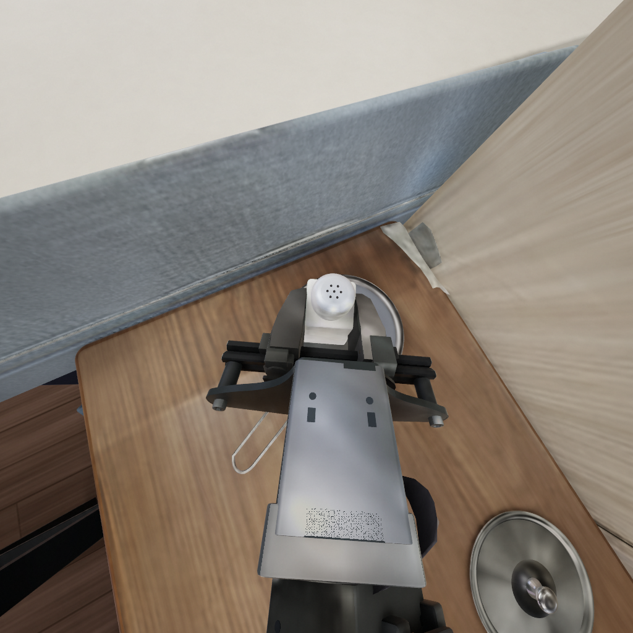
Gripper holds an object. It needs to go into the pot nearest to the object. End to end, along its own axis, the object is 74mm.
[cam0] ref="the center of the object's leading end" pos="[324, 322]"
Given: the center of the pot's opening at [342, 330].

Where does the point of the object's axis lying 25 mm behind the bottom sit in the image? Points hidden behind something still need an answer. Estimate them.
[326, 315]

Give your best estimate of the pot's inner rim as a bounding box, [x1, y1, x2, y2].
[284, 278, 399, 391]

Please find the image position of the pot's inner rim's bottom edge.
[344, 391]

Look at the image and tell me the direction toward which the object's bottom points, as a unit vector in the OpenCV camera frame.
[-0.02, 0.23, 0.97]

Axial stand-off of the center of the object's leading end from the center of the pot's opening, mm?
Hard to tell at this size: about 0 to 12 mm. A closer look would help.

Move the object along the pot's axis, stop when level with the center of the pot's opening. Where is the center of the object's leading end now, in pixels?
[324, 323]

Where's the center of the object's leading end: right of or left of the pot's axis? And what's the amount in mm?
14.8 mm left

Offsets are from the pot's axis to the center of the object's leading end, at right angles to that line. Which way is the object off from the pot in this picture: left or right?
left

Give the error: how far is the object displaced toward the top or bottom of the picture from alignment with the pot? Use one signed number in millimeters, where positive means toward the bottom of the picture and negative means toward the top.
-5.8 mm

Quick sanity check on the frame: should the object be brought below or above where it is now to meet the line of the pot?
Below

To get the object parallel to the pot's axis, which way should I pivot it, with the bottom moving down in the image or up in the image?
down

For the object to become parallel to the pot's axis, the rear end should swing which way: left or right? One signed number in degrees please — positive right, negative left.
1

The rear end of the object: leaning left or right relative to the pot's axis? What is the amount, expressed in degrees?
1° left

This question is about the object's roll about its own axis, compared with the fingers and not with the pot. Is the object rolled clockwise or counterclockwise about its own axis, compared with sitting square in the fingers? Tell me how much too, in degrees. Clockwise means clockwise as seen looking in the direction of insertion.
0°
